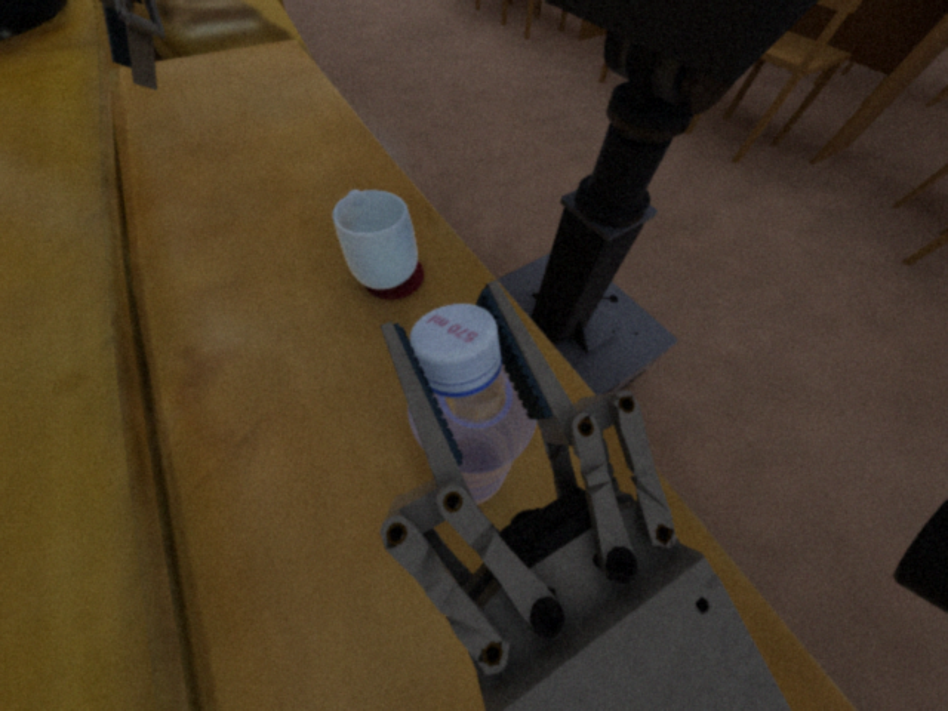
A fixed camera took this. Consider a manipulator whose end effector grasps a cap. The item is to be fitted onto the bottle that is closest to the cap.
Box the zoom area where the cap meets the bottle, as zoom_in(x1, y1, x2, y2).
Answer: zoom_in(370, 280, 540, 450)
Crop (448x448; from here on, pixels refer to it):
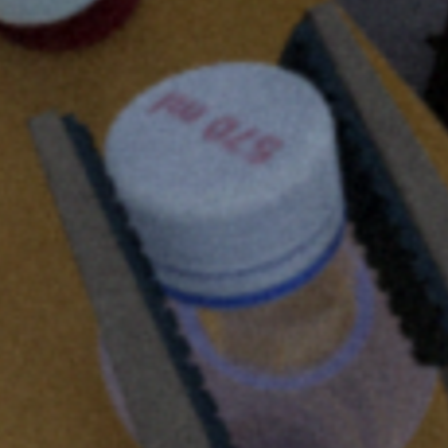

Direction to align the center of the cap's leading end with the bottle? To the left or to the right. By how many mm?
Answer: right, 5.5 mm

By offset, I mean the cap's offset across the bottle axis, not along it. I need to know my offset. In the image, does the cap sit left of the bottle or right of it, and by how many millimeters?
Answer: Left of it, 5.5 mm

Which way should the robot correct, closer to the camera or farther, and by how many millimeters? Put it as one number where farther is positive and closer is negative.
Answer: -2.5 mm

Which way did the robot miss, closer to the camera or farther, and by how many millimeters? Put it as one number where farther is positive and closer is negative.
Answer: +2.5 mm

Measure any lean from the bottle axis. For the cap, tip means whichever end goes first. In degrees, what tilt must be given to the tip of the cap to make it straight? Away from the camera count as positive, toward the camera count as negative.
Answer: +17°

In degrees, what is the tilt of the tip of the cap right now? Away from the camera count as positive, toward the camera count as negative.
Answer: -17°

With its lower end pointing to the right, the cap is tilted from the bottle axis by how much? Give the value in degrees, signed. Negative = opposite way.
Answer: 9
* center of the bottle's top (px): [273, 260]
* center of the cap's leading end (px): [239, 226]
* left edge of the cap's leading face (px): [135, 238]
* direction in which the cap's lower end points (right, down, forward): [0.15, 0.71, 0.69]
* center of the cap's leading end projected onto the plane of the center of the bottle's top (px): [240, 245]
